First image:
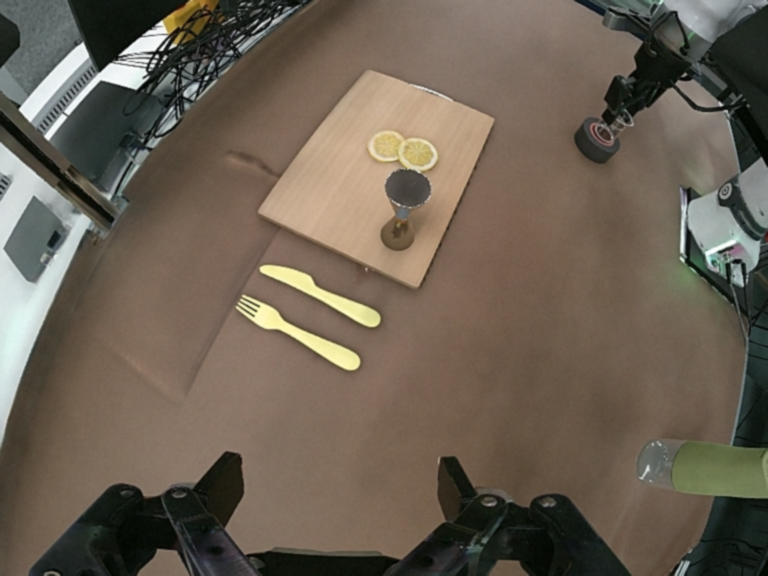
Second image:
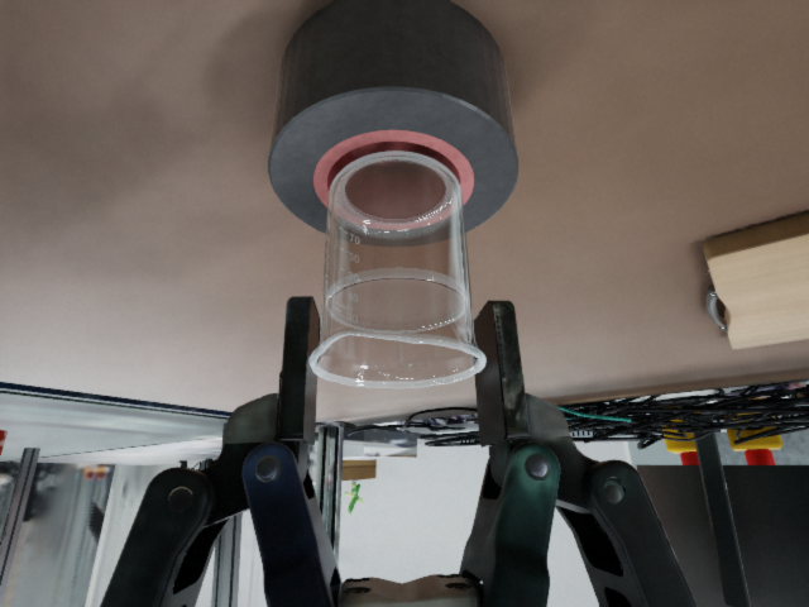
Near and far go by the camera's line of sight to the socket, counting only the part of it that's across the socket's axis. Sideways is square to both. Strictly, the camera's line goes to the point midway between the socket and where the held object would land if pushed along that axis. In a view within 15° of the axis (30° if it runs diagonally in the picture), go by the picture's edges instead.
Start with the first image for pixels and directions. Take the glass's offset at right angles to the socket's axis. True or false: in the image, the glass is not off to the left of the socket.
True
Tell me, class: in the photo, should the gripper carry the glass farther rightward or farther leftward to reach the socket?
It should carry it farther leftward.
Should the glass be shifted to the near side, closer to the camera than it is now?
No
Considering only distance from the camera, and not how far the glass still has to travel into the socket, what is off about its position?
It is too close to the camera
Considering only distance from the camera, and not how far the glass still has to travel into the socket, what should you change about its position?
Move it farther from the camera
